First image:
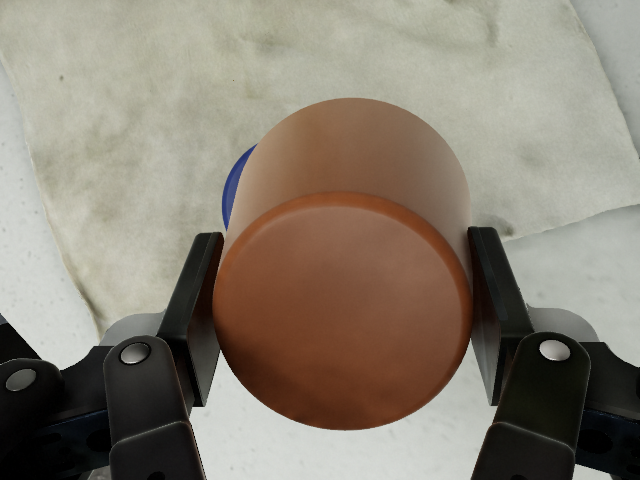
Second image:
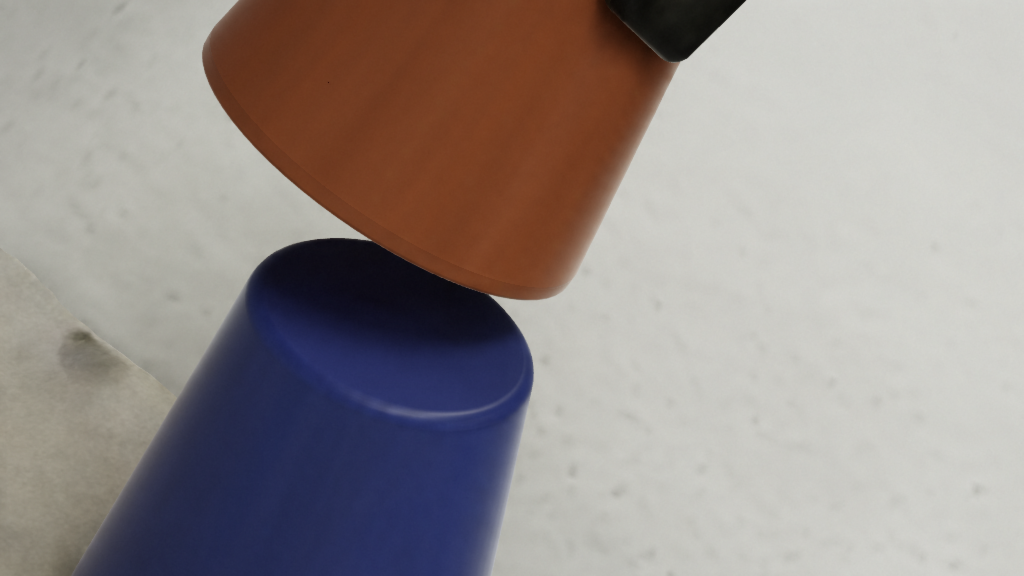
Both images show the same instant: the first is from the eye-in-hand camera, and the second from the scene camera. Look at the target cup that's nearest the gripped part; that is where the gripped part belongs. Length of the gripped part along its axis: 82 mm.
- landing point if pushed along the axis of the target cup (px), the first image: [352, 217]
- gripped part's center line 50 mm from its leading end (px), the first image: [345, 268]
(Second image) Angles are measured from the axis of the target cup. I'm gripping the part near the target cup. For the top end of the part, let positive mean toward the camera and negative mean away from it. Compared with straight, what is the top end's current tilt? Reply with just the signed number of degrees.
-11
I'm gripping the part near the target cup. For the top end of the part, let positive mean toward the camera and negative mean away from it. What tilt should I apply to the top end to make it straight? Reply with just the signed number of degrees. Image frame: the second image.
11
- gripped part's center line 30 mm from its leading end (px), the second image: [478, 29]
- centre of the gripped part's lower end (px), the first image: [351, 216]
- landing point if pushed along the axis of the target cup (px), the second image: [356, 244]
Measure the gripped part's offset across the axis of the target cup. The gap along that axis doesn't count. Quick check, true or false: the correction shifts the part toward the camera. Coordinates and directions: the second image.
True
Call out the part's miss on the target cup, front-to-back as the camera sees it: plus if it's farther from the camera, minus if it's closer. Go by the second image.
+20.0 mm
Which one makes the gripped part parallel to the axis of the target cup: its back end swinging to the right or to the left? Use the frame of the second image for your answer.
left
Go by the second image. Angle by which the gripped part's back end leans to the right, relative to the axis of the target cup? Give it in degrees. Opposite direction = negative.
+13
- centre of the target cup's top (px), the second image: [394, 323]
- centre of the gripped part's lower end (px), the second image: [387, 162]
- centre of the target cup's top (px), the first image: [291, 205]
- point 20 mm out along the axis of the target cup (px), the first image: [283, 202]
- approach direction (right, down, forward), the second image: [-0.32, 0.79, 0.52]
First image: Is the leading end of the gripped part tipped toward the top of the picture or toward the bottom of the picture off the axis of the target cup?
up
